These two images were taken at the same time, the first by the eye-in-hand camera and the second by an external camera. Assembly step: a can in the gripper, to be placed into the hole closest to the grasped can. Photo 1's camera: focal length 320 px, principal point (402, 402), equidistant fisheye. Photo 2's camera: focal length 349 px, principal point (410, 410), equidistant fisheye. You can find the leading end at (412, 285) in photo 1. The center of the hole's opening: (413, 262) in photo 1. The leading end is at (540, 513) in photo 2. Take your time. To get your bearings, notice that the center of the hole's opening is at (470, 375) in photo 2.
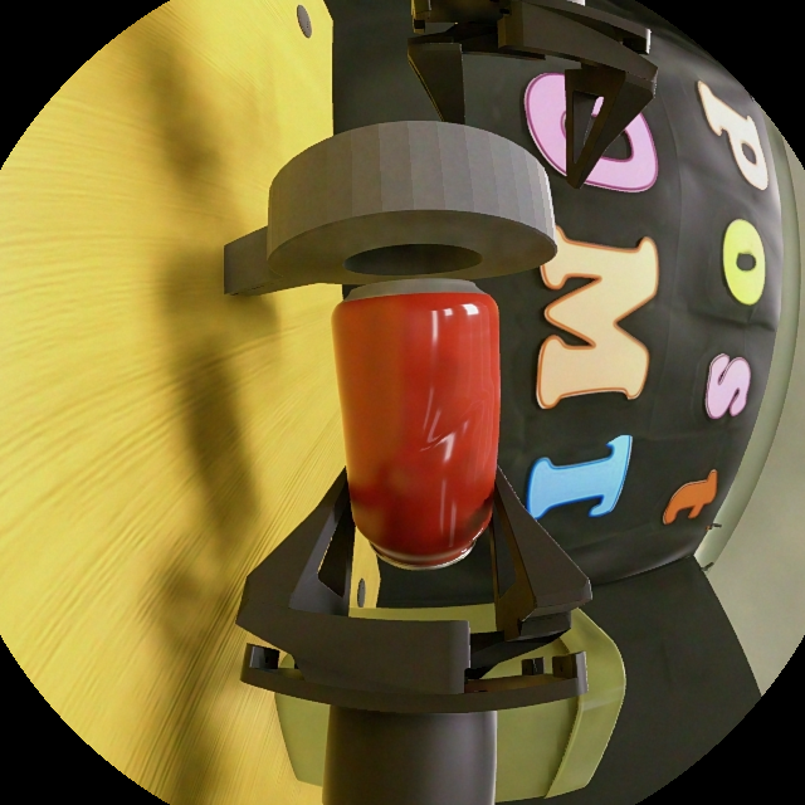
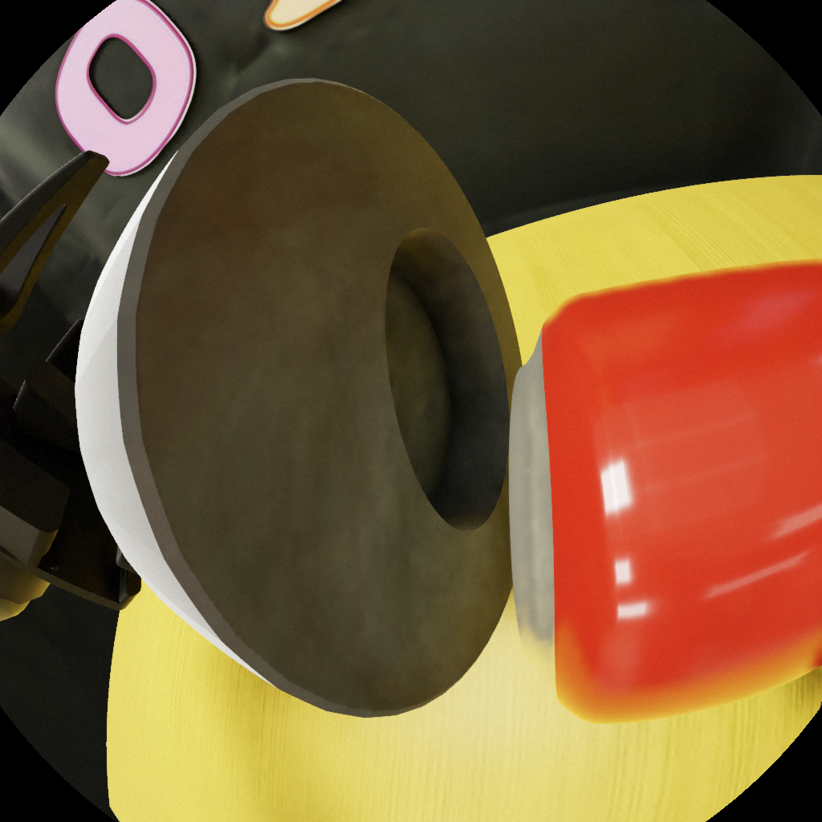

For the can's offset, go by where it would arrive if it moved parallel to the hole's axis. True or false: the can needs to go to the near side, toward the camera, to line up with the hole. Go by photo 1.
False
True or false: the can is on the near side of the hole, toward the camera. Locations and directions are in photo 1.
True
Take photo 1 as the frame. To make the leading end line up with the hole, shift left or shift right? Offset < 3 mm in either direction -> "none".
none
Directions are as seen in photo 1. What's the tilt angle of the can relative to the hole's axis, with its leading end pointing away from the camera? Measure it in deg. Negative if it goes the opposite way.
-3
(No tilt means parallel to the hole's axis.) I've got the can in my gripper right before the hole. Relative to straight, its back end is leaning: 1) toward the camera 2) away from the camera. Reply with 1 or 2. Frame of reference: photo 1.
2
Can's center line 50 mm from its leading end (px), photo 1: (418, 408)
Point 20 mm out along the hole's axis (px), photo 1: (415, 301)
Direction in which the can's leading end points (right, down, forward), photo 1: [-0.05, -0.97, -0.26]
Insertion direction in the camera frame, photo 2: [-0.86, 0.11, 0.49]
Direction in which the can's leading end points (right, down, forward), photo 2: [-0.87, 0.15, 0.46]
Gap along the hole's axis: 17 mm
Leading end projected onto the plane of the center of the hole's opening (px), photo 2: (448, 514)
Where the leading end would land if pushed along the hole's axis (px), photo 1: (410, 245)
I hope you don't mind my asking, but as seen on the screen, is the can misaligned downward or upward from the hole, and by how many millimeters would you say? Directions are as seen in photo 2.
Downward, 28 mm
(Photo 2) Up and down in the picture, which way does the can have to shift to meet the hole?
Up
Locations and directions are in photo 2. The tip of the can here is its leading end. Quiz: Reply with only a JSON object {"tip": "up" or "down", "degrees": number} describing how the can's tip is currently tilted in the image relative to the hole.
{"tip": "down", "degrees": 2}
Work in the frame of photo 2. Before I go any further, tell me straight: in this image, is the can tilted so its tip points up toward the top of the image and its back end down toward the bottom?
No
